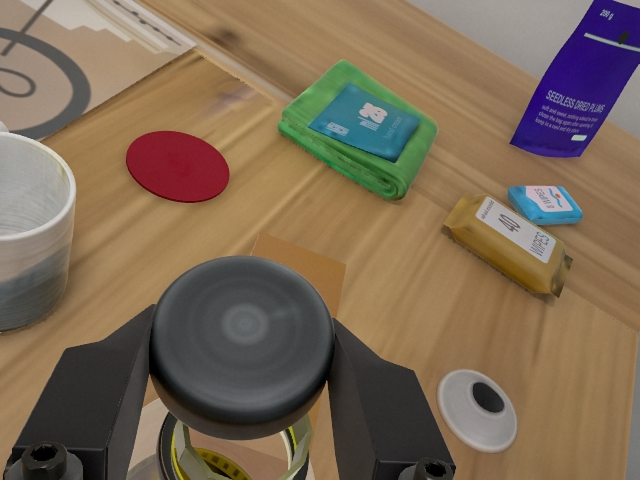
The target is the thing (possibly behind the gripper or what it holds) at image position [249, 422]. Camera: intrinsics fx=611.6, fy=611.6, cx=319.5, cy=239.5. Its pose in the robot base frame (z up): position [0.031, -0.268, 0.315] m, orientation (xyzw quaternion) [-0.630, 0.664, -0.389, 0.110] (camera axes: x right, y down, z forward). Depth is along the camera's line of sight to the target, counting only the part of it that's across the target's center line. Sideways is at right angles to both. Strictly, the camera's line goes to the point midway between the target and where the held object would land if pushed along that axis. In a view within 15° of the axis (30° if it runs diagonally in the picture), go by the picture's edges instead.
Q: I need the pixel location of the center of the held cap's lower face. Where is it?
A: [241, 353]

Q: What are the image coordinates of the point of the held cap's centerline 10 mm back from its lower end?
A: [244, 331]

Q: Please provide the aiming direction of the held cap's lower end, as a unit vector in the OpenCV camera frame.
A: [-0.17, 0.61, 0.78]

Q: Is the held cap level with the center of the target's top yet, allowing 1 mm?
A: No

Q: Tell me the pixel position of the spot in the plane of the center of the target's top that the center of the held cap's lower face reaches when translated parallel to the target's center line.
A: [214, 409]

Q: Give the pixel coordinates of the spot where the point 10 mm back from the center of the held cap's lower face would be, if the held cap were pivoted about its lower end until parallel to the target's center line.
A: [252, 328]

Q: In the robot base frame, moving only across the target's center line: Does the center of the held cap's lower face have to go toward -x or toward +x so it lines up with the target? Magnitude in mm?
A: 3.8 mm -x

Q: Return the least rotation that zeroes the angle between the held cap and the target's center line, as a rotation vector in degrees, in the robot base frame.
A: [11, 4, 0]

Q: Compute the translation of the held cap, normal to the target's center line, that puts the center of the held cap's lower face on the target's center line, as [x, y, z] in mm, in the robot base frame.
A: [-3.8, -9.0, 0.0]

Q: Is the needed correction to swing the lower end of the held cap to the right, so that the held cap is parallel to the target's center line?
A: No

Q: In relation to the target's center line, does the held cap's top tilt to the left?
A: Yes

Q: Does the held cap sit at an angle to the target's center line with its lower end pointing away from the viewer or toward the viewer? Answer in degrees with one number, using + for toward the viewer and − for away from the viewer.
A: -9
